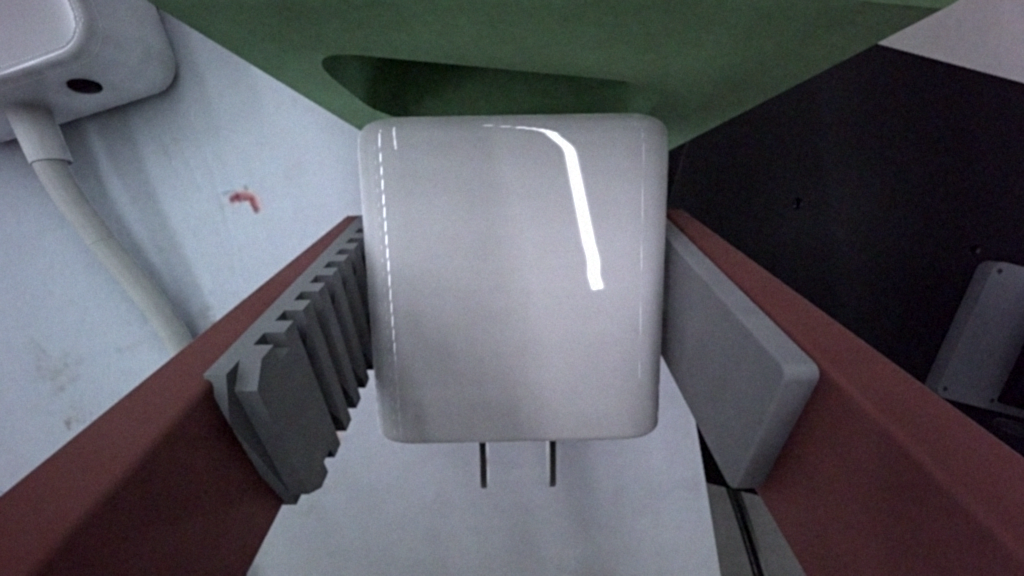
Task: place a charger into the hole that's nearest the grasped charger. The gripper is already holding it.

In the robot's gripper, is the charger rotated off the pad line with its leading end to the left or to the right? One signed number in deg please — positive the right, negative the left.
0
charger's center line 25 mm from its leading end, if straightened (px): (499, 279)
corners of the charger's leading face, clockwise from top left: (341, 112), (684, 106), (624, 151), (398, 155)
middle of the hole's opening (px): (493, 105)
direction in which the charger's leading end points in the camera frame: [-0.02, -0.99, -0.14]
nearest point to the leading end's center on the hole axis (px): (491, 137)
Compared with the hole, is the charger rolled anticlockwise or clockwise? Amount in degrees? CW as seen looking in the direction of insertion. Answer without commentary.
1° clockwise
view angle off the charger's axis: 76°
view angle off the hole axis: 74°
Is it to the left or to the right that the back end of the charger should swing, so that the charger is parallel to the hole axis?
left
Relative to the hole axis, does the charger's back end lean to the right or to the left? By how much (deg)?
7° right
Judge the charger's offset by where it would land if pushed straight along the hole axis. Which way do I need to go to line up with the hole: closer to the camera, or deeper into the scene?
Deeper into the scene.
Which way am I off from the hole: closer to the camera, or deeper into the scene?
Closer to the camera.
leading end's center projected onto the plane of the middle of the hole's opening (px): (515, 102)
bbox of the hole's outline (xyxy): [323, 54, 656, 136]
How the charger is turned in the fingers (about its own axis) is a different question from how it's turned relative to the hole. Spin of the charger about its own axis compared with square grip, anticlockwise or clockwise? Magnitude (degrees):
0°
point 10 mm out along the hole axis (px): (488, 163)
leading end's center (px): (512, 136)
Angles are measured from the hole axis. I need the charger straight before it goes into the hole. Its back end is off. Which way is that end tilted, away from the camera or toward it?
Toward the camera.
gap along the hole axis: 5 mm
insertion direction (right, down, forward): [0.10, -0.98, -0.16]
